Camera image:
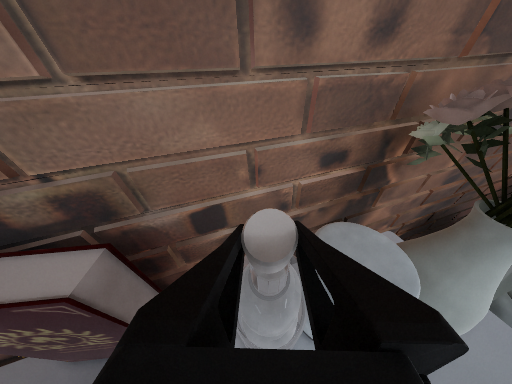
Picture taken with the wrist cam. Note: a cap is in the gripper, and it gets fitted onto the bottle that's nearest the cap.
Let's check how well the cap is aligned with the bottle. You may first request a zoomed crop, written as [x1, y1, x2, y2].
[230, 190, 350, 310]
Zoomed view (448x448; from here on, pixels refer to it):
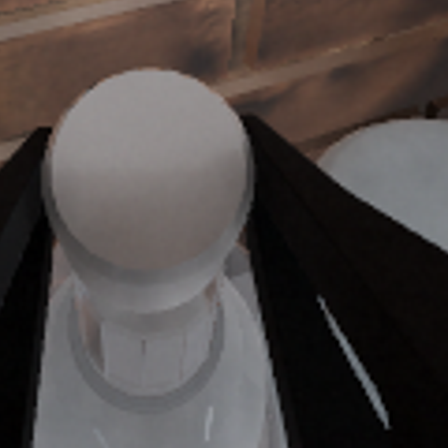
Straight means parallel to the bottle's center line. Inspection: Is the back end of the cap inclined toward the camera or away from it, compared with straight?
The back end is inclined 17° toward the camera.
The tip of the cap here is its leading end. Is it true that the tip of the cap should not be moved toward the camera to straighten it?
No
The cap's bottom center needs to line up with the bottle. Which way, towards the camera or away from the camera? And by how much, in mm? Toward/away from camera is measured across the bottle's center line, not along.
towards, 6.0 mm
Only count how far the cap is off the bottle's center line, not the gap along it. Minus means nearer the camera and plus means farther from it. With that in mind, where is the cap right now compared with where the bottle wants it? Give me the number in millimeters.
+6.0 mm
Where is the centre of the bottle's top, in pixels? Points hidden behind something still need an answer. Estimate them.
[146, 259]
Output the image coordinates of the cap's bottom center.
[145, 210]
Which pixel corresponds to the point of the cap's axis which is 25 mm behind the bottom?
[146, 170]
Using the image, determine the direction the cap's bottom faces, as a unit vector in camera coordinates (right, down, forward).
[0.06, 0.56, 0.82]
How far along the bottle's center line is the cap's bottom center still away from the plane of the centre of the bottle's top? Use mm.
8.4 mm
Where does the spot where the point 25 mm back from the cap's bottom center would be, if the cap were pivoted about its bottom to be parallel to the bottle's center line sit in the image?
[146, 132]
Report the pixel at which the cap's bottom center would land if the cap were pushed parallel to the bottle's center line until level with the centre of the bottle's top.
[145, 232]
